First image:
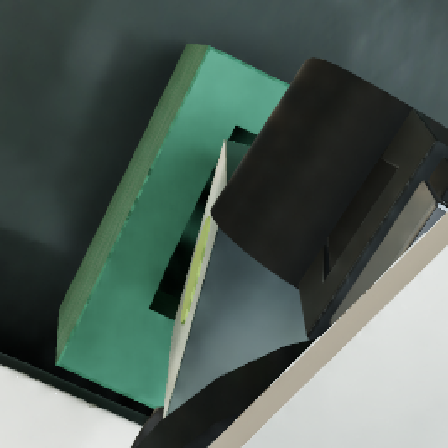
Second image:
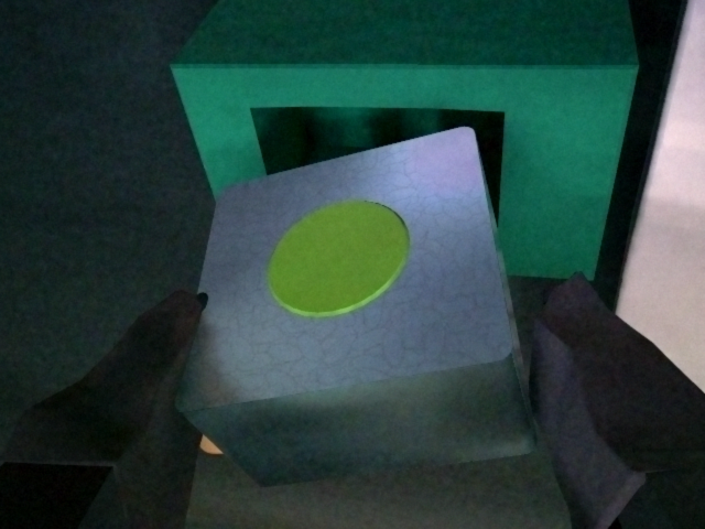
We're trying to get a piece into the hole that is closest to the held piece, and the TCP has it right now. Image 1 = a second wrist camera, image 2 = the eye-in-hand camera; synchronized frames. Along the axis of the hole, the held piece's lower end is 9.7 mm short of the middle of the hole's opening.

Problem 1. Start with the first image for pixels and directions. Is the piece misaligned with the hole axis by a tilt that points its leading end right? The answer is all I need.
yes

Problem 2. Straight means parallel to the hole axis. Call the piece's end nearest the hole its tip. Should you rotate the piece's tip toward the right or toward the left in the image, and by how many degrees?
Toward the left, 8°

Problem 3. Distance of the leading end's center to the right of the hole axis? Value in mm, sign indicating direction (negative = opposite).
0.3

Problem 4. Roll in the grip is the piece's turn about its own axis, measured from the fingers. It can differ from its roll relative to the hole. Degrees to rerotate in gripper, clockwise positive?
+16°

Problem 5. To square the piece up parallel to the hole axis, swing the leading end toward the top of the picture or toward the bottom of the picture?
down

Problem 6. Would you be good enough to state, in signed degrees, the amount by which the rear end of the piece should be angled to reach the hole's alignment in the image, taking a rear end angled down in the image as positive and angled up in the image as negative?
-8°

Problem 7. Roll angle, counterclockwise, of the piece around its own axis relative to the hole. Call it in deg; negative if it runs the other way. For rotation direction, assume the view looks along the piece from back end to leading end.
11

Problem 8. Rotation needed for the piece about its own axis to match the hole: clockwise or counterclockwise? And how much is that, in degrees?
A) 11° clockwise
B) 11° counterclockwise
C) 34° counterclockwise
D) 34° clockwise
A

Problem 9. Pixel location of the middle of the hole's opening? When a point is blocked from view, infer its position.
[244, 240]

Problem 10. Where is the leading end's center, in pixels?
[254, 247]

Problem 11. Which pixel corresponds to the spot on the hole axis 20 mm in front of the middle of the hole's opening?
[262, 262]

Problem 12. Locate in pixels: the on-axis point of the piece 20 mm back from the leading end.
[258, 289]

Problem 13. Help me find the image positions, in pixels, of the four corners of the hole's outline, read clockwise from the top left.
[234, 123], [339, 174], [255, 357], [146, 308]

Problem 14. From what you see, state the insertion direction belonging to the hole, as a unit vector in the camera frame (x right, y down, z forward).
[-0.13, 0.04, 0.99]

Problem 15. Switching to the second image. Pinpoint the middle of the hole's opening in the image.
[378, 170]

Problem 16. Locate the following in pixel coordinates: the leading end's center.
[363, 209]

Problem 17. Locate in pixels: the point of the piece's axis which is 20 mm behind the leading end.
[363, 314]

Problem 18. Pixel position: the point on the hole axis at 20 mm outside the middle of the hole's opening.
[353, 257]

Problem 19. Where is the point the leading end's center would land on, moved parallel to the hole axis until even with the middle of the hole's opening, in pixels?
[374, 170]

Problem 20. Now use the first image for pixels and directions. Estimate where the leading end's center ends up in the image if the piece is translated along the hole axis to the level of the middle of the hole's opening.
[246, 237]

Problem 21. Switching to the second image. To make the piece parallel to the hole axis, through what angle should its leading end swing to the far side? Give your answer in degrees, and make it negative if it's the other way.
0

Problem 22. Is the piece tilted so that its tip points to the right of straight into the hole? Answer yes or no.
no

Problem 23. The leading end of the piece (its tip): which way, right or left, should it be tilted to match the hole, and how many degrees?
Right, 11°
